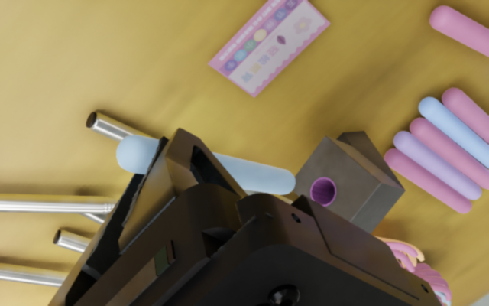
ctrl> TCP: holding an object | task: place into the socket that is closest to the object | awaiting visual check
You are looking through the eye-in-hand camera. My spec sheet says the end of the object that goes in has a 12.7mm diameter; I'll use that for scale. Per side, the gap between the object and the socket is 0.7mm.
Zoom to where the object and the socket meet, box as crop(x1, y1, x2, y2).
crop(230, 110, 370, 250)
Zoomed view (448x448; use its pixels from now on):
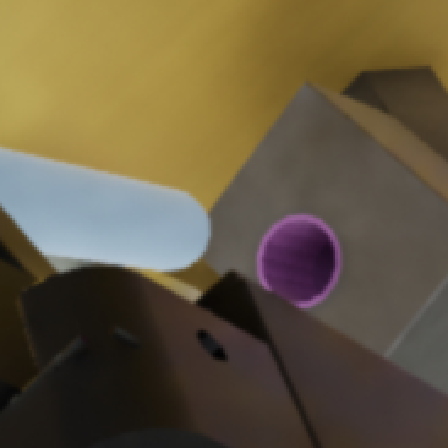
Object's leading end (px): (179, 231)
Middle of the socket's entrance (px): (298, 261)
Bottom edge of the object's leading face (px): (170, 269)
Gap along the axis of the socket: 34.0 mm
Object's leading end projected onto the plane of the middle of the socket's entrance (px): (286, 257)
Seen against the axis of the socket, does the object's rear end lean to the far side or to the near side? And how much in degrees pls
3° to the near side
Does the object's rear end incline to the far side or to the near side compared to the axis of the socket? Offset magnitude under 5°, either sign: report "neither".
neither
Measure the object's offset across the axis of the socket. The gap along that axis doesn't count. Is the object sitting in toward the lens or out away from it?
out
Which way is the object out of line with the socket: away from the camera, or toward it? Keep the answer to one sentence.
It is out of line away from the camera.
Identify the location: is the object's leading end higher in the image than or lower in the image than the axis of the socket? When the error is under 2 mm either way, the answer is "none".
none
